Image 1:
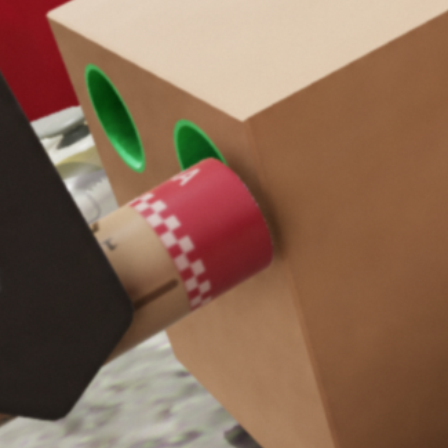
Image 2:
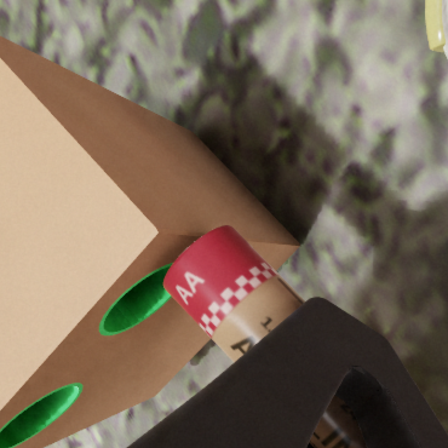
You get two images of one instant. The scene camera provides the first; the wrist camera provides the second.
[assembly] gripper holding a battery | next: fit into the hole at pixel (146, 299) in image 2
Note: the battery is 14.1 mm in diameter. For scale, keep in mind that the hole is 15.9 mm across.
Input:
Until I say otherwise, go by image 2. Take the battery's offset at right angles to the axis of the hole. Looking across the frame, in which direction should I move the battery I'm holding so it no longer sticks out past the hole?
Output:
To the left.

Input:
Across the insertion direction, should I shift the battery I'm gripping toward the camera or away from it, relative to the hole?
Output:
I should shift it away from the camera.

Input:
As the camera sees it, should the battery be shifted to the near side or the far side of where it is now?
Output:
the far side

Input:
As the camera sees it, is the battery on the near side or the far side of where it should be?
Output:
the near side
